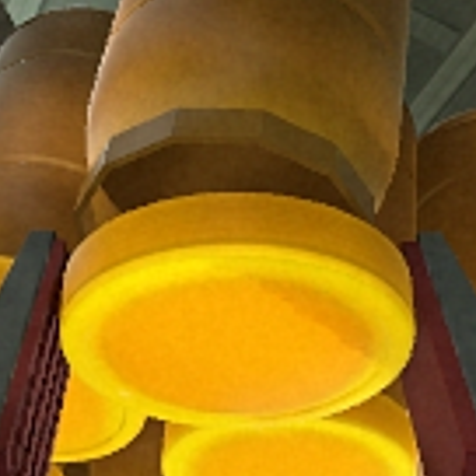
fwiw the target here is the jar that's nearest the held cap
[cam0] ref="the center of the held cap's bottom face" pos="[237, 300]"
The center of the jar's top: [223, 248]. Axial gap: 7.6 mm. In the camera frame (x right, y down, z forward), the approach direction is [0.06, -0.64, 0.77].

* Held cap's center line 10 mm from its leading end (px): [237, 352]
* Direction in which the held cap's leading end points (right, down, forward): [-0.02, -0.73, 0.69]
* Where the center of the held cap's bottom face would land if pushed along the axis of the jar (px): [240, 267]
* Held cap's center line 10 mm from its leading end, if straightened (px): [232, 348]

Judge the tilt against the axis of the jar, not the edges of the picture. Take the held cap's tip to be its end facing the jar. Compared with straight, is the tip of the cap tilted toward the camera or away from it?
The tip is tilted 6° toward the camera.

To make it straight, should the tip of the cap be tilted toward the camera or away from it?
The tip should be tilted 6° away from the camera.

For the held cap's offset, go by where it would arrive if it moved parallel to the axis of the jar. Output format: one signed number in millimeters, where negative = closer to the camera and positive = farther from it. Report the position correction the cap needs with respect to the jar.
-4

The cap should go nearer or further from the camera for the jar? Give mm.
Nearer, 4 mm.

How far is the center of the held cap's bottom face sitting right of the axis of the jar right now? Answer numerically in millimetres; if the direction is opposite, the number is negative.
3

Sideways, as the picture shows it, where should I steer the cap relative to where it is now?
Further left
